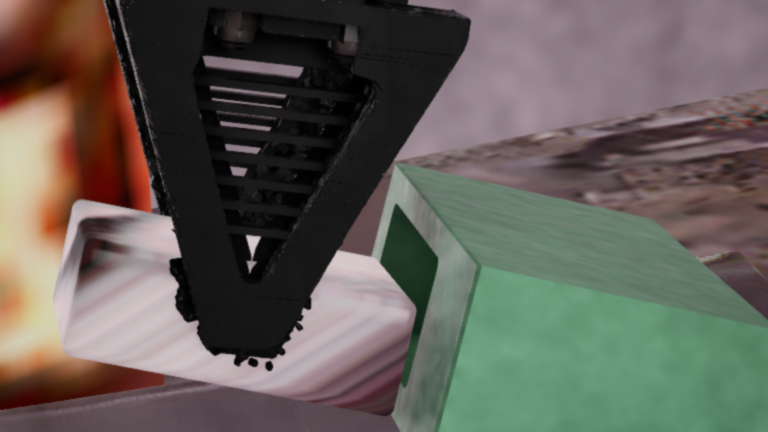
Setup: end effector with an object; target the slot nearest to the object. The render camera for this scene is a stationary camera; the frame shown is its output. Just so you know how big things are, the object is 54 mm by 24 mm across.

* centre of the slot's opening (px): (400, 292)
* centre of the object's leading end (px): (386, 335)
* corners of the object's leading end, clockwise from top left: (380, 257), (419, 305), (393, 419), (356, 362)
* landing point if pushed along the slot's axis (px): (393, 336)
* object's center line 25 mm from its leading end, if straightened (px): (271, 310)
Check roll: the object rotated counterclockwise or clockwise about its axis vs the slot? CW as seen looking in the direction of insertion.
counterclockwise
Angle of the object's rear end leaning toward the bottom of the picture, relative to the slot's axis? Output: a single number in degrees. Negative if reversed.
1
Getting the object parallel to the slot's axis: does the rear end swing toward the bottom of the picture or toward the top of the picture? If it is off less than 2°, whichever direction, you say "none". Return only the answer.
none
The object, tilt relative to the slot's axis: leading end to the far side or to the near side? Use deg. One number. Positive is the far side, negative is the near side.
-1
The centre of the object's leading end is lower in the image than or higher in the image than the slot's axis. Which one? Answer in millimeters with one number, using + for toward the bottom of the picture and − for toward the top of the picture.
10
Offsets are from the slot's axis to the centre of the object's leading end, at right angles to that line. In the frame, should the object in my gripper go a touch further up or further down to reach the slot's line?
up
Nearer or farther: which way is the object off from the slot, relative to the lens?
Nearer
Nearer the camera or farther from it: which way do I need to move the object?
Farther from it.
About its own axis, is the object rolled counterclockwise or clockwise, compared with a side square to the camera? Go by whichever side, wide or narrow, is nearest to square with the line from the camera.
clockwise
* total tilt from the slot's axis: 1°
